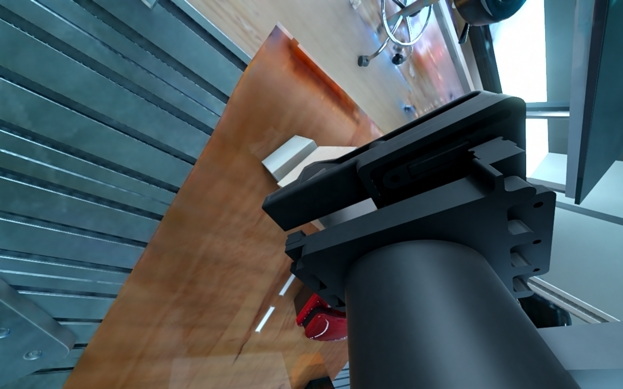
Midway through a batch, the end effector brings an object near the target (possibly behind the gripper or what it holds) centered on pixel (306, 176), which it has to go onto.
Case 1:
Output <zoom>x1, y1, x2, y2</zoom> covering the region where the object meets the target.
<zoom>230, 120, 370, 260</zoom>
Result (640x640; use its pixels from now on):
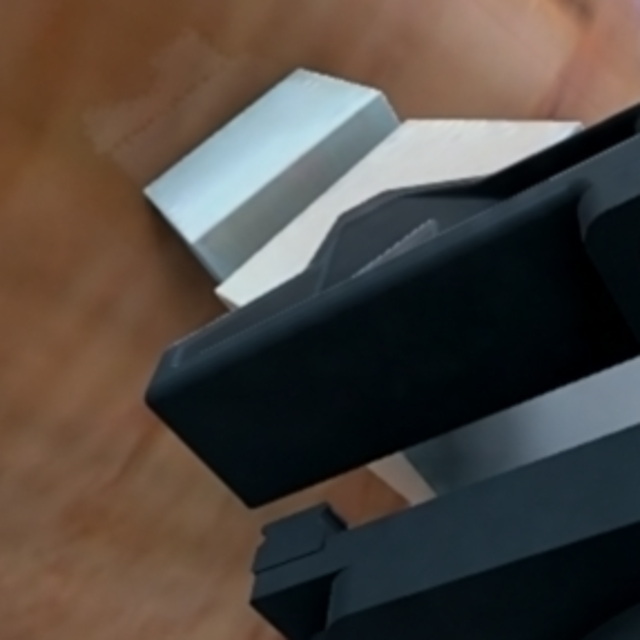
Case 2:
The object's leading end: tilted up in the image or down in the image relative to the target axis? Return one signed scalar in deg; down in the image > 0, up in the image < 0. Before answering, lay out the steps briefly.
Leading end at (385, 298)
10 mm back along its center line: (405, 307)
If it were straight, that would be at (404, 312)
The difference has a component of 5.5 px up in the image
At about 4.12 px/mm, that's 5.5 / 4.12 = 1.3 mm
Its tail end leans asin(1.3 / 10) = 7° that way, so its leading end points down in the image
Answer: 7
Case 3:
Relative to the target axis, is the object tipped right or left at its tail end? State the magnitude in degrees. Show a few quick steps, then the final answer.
Leading end at (385, 298)
10 mm back along its center line: (405, 307)
If it were straight, that would be at (404, 312)
The difference has a component of 1.3 px right
At about 4.02 px/mm, that's 1.3 / 4.02 = 0.3 mm
Its tail end leans asin(0.3 / 10) = 2° that way, so its leading end points left
Answer: right, 2°
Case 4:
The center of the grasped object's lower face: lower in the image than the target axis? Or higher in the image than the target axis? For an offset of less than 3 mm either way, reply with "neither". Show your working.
Leading end at (385, 298), target at (350, 256)
Gap along the axis ≈ 22.3 mm
Pushed straight on, it lands at (347, 271)
Its miss has a component of 14.1 px down in the image
Scale that way ≈ 3.71 px/mm
Offset = 14.1 / 3.71 = 3.8 mm
Answer: lower
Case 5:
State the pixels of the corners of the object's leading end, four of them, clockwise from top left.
(213, 291), (407, 118), (527, 305), (364, 465)
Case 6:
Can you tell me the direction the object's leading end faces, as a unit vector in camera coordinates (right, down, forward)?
[-0.44, -0.23, 0.87]
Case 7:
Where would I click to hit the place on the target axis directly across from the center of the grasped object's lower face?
(388, 283)
